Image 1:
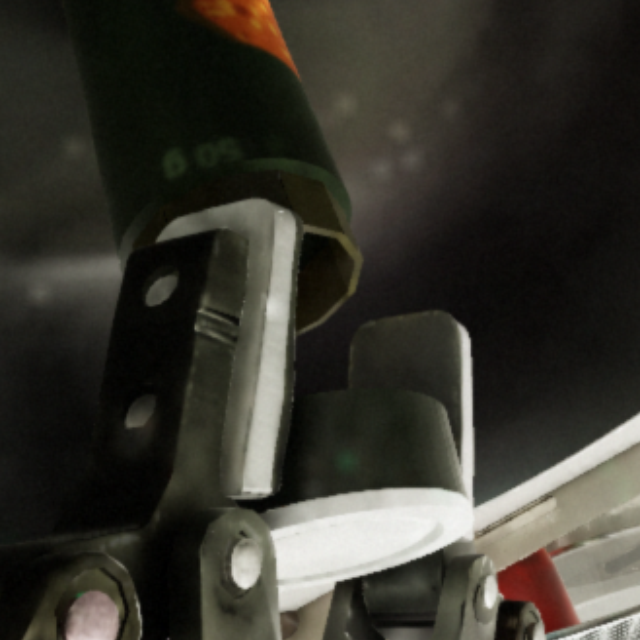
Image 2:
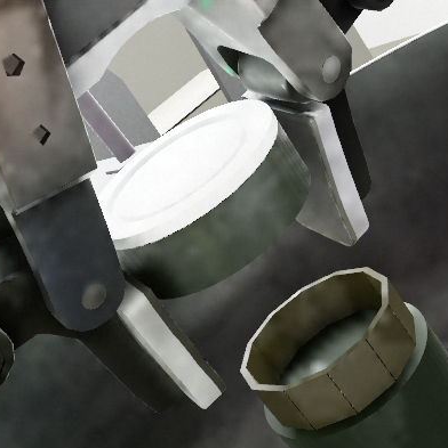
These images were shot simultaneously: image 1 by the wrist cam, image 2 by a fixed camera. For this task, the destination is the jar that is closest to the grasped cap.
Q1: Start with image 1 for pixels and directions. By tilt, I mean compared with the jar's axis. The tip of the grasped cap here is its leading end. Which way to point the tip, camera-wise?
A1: Away from the camera.
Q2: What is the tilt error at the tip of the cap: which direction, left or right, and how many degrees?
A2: Right, 7°
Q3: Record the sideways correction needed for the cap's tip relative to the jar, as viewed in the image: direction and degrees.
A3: Left, 7°
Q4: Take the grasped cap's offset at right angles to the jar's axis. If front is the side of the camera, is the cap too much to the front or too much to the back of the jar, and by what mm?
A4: Too much to the front, 2.4 mm.
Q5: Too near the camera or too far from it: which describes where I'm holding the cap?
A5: Too near the camera.
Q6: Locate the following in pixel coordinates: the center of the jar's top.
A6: (258, 296)
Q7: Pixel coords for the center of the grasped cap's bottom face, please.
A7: (311, 449)
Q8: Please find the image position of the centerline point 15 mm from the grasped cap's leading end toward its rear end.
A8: (330, 556)
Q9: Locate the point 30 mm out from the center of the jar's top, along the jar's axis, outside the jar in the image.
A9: (311, 464)
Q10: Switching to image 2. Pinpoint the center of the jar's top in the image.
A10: (312, 324)
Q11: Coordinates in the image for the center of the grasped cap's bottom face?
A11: (220, 224)
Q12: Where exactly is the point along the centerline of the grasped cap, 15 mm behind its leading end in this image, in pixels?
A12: (175, 163)
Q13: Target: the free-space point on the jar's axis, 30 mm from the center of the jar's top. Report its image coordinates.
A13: (226, 213)
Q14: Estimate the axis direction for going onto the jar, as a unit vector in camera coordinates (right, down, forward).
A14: [0.57, 0.75, 0.34]
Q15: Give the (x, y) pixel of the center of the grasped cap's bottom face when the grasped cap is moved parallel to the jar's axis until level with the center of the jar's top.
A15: (302, 329)
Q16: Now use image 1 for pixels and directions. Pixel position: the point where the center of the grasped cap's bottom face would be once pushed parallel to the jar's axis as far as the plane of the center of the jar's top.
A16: (260, 287)
